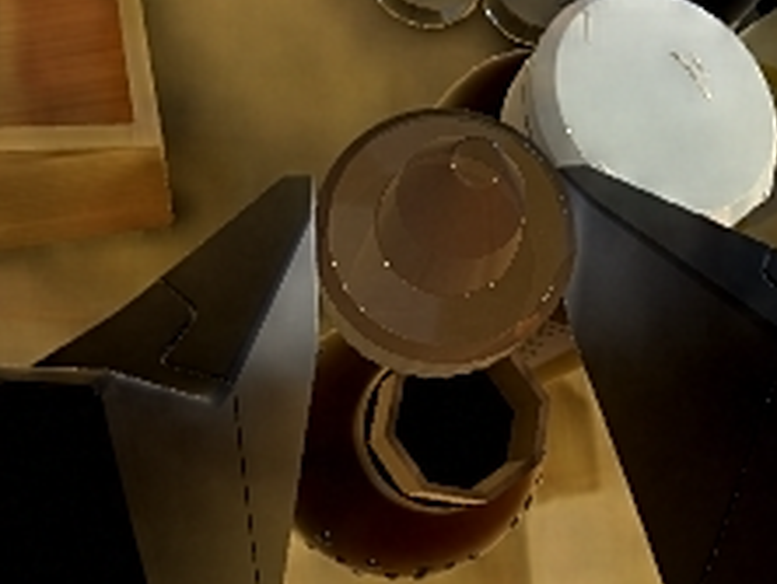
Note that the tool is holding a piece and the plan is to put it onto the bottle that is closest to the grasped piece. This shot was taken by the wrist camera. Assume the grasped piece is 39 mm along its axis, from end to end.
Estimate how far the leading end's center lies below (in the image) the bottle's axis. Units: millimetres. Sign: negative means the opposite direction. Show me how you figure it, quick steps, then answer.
Leading end at [433, 261], bottle at [470, 417]
Gap along the axis ≈ 16.7 mm
Pushed straight on, it lands at [407, 293]
Its miss has a component of 125.2 px toward the top of the picture
Scale that way ≈ 6.75 px/mm
Offset = 125.2 / 6.75 = 18.5 mm
So: -18.5
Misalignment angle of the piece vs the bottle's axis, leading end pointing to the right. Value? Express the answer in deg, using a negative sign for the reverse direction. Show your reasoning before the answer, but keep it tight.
Leading end at [433, 261]
30 mm back along its center line: [463, 191]
If it were straight, that would be at [503, 173]
The difference has a component of 39.7 px to the left
At about 9.87 px/mm, that's 39.7 / 9.87 = 4.0 mm
Its tail end leans asin(4.0 / 30) = 8° that way, so its leading end points to the right
So: +8
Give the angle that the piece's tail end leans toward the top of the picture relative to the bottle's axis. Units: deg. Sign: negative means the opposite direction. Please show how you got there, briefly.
Leading end at [433, 261]
30 mm back along its center line: [463, 191]
If it were straight, that would be at [503, 173]
The difference has a component of 18.1 px toward the bottom of the picture
At about 9.61 px/mm, that's 18.1 / 9.61 = 1.9 mm
Its tail end leans asin(1.9 / 30) = 4° that way, so its leading end points toward the top of the picture
So: -4
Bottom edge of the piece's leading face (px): [437, 379]
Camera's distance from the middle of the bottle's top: 12.8 cm
